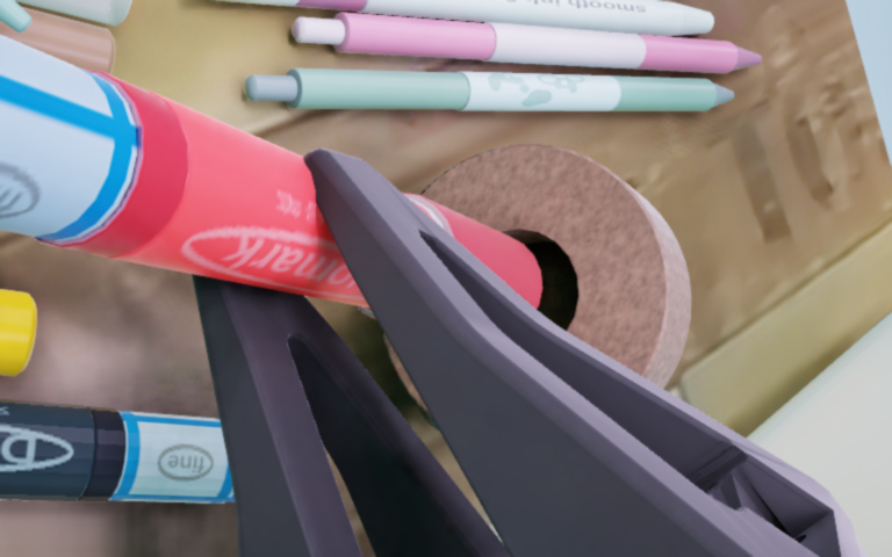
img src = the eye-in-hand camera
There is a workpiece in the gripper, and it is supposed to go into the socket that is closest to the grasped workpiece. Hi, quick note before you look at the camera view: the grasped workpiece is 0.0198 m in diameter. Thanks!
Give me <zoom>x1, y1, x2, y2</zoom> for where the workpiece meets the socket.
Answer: <zoom>360, 180, 650, 470</zoom>
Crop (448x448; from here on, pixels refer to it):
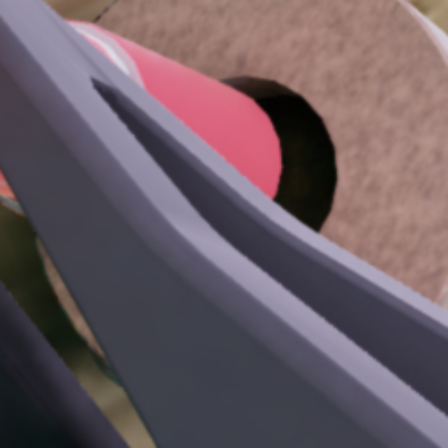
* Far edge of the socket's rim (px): (150, 148)
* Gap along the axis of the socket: 2 mm
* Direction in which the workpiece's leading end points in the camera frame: [0.38, 0.11, 0.92]
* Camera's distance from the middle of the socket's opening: 20.0 cm
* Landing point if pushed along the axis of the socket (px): (212, 167)
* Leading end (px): (205, 165)
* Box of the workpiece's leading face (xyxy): [130, 85, 283, 246]
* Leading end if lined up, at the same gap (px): (233, 174)
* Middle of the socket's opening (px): (239, 176)

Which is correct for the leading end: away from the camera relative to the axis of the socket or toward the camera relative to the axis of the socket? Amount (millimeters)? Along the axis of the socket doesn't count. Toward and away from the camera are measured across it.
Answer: Away, 4 mm

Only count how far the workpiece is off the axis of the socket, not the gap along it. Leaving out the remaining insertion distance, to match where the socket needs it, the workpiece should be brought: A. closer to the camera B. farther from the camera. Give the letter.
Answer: A
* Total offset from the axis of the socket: 4 mm
